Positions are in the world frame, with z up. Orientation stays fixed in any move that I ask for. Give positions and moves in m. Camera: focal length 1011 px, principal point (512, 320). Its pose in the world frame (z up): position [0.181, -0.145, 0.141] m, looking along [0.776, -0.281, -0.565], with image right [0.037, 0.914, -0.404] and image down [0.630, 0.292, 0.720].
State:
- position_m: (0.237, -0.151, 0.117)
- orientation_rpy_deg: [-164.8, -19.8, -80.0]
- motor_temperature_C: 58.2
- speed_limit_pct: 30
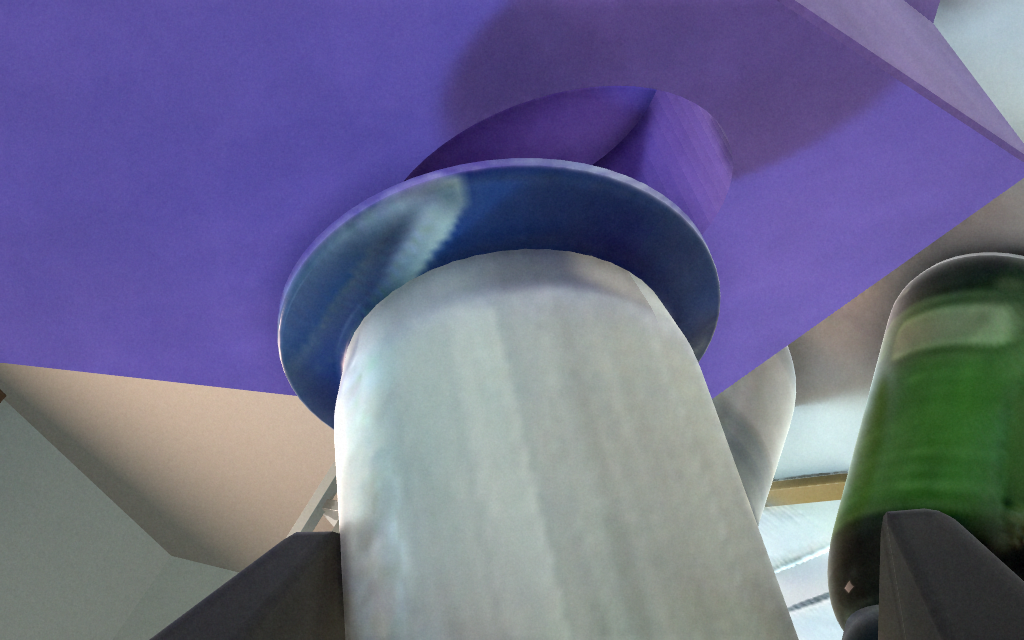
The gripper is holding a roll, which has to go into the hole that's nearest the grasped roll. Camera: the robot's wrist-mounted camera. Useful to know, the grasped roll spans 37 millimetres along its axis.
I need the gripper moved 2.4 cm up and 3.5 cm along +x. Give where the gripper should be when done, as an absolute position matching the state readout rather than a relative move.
(0.272, -0.151, 0.141)
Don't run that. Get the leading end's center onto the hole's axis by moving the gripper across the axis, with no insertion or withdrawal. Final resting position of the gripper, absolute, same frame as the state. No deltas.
(0.244, -0.145, 0.111)
